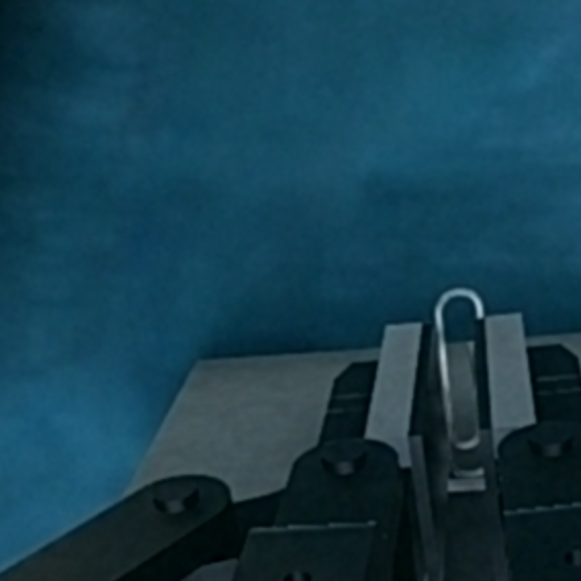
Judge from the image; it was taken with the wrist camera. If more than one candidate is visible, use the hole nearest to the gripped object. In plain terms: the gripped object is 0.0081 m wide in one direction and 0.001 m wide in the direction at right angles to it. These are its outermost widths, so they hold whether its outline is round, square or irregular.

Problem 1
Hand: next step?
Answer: Twist the gripped object 17° clockwise, as seen from its rear end. Move the gripped object 1.5 mm left. Then guide it straight in.
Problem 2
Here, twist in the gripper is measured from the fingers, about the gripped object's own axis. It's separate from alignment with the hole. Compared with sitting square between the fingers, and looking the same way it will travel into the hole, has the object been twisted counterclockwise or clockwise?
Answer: counterclockwise
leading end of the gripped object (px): (473, 476)
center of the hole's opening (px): (464, 484)
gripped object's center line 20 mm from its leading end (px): (460, 354)
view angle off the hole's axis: 60°
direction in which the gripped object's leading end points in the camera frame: [0.09, 0.95, 0.30]
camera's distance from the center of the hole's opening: 19.3 cm
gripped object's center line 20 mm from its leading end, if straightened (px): (459, 356)
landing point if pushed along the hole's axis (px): (474, 483)
